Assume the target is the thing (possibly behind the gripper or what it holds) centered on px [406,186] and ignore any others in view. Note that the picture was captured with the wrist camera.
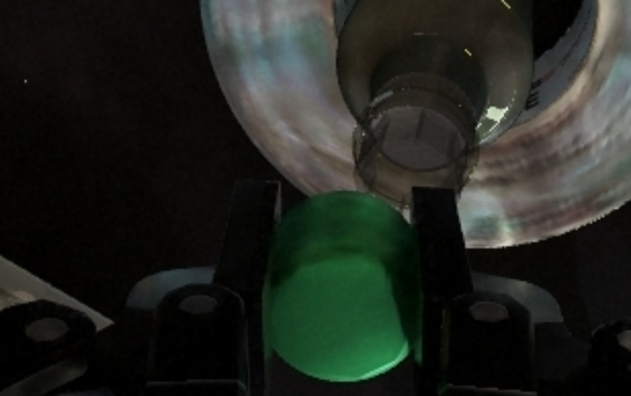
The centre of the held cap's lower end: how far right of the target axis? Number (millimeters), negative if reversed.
-7.5
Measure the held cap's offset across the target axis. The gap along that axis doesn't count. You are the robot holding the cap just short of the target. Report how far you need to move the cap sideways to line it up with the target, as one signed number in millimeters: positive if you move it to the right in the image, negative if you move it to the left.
+7.5 mm
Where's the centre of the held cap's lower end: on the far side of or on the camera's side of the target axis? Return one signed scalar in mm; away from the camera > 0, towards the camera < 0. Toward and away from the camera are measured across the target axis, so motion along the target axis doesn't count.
4.7
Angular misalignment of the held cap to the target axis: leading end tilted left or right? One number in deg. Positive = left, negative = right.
9
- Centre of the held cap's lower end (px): x=343, y=255
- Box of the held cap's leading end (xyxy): [269, 189, 418, 317]
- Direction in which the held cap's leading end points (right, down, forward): [-0.01, -0.42, 0.91]
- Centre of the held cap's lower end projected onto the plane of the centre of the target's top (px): x=361, y=198
